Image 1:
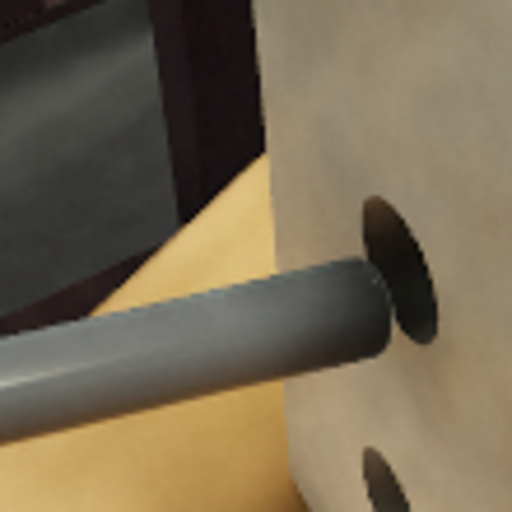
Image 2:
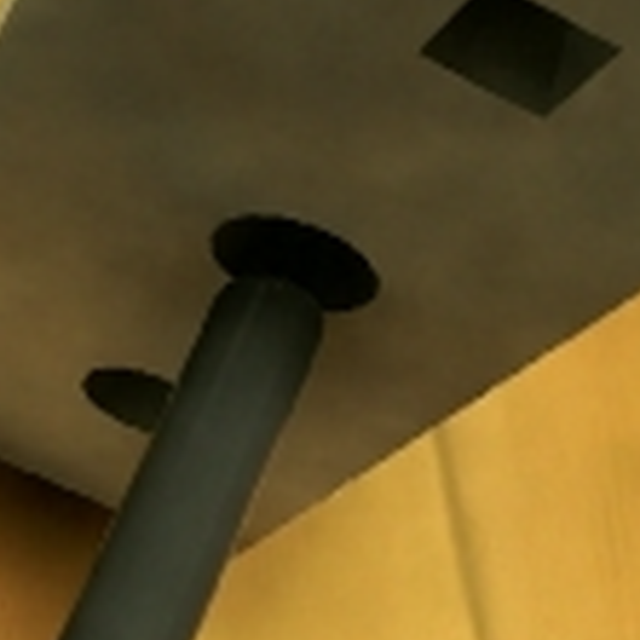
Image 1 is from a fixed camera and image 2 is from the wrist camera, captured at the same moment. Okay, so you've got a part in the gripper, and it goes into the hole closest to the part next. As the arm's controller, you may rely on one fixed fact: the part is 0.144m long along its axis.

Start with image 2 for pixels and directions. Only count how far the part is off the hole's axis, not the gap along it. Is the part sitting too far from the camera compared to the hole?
Yes
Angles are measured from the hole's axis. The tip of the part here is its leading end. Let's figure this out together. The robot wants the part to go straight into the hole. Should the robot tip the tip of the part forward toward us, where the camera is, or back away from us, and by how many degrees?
Forward toward us, 6 degrees.
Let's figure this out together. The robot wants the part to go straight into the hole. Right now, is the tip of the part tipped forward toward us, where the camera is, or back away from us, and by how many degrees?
Back away from us, 6 degrees.
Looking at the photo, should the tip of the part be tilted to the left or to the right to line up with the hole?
To the left.
